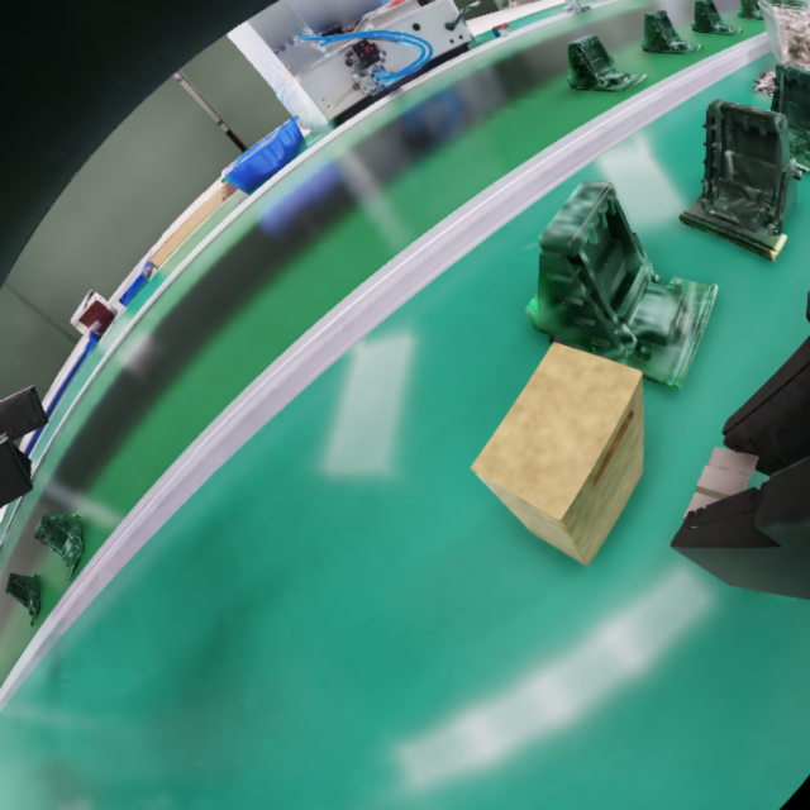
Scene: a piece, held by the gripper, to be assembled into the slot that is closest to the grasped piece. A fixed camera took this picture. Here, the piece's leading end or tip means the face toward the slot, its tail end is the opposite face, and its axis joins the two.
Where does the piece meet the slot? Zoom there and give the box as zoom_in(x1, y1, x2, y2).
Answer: zoom_in(540, 310, 770, 540)
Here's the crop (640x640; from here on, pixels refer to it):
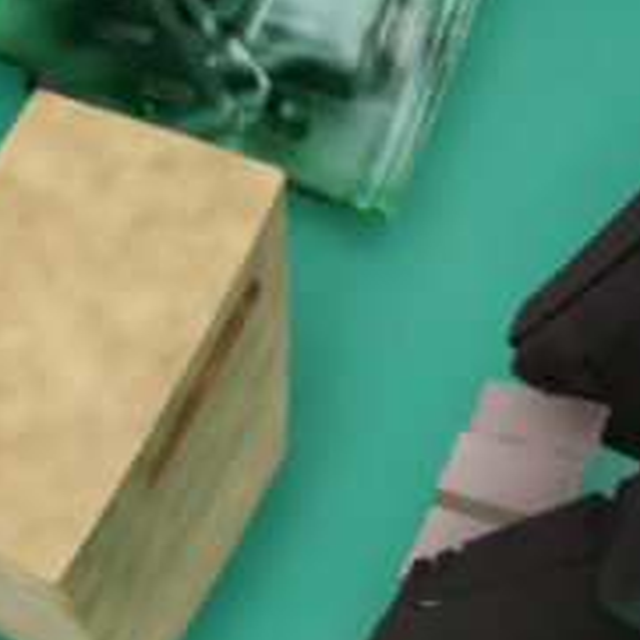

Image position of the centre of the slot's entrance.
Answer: (207, 375)

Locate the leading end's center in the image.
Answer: (447, 478)

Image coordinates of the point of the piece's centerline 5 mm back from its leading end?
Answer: (507, 496)

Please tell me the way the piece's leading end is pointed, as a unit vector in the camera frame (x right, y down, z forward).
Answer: [-0.39, -0.12, 0.91]

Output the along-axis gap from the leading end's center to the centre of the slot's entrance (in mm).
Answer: 20.9 mm

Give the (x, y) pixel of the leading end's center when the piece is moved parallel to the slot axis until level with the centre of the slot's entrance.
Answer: (205, 367)

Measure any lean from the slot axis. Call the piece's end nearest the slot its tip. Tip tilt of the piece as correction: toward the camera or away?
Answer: As correction, the tip should be tilted 22° toward the camera.

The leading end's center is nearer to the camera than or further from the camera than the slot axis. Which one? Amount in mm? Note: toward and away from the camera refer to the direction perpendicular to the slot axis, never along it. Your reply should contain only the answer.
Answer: Nearer, 1.6 mm
